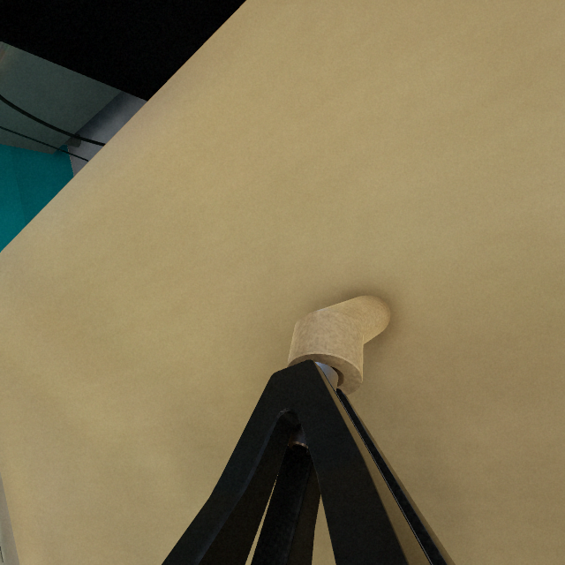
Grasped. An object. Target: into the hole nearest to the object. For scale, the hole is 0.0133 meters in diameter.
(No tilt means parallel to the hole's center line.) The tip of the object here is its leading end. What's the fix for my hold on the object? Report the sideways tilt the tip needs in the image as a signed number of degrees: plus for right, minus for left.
-6.1°
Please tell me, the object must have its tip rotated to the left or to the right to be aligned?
To the left.
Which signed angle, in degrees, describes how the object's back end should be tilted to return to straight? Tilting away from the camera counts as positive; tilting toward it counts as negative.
-2.5°
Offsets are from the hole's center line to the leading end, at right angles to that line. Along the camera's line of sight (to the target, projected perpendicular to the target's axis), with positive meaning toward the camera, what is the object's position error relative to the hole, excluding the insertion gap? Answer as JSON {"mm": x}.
{"mm": 6.7}
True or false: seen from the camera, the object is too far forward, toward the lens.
True
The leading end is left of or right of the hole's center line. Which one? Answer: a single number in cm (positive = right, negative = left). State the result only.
-0.16
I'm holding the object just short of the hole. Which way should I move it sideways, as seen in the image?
Right.
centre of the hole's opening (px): (323, 377)
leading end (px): (318, 371)
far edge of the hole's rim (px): (322, 388)
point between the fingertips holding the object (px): (309, 384)
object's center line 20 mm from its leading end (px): (302, 436)
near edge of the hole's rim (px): (325, 364)
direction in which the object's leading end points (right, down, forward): [0.28, -0.68, 0.68]
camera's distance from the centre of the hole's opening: 11.7 cm
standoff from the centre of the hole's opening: 0.27 cm
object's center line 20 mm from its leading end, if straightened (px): (310, 436)
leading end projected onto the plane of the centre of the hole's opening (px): (319, 364)
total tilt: 6.6°
